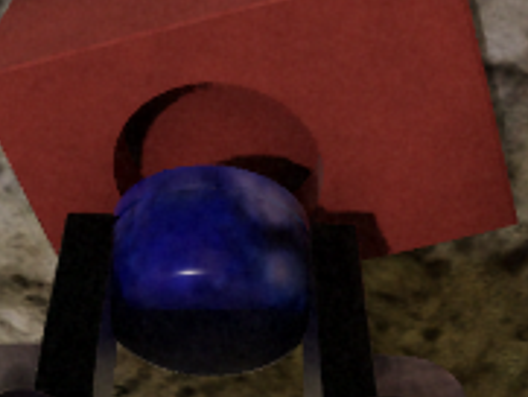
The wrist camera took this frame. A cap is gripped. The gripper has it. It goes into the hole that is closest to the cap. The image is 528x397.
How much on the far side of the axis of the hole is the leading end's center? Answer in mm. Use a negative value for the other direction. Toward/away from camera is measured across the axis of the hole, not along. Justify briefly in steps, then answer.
Leading end at [210, 230], hole at [217, 174]
Gap along the axis ≈ 10.1 mm
Pushed straight in, it lands at [215, 192]
Its miss has a component of 18.0 px further from the camera
Scale that way ≈ 4.98 px/mm
Offset = 18.0 / 4.98 = 3.6 mm
=> 3.6

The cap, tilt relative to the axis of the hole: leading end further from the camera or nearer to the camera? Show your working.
Leading end at [210, 230]
10 mm back along its center line: [208, 282]
If it were straight, that would be at [205, 271]
The difference has a component of 11.5 px further from the camera
At about 5.04 px/mm, that's 11.5 / 5.04 = 2.3 mm
Its rear end leans asin(2.3 / 10) = 13° that way, so its leading end points nearer to the camera
=> nearer
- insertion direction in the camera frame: [-0.03, -0.45, 0.89]
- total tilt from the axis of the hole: 14 degrees
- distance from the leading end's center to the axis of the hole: 3.6 mm
